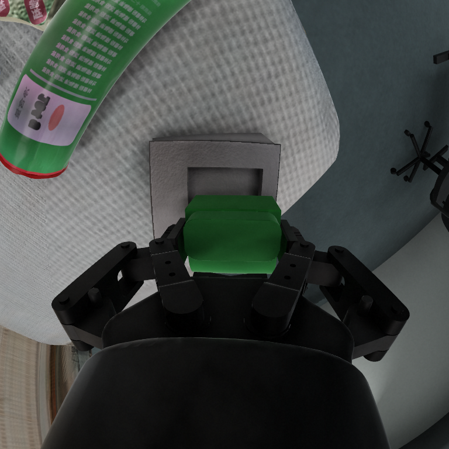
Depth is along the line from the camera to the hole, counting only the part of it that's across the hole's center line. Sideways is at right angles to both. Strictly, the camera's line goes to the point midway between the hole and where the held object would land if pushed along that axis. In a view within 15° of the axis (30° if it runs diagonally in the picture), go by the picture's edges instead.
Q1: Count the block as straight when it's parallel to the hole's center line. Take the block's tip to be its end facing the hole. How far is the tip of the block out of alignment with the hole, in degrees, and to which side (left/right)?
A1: 9.6 degrees, right
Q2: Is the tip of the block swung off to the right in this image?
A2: Yes.
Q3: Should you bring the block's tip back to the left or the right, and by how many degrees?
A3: The left, 9.6°
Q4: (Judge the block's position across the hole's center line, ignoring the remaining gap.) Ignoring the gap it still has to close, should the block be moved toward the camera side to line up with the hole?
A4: Yes
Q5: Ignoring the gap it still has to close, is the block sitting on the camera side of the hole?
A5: No
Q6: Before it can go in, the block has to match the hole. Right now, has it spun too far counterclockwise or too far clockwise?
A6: counterclockwise
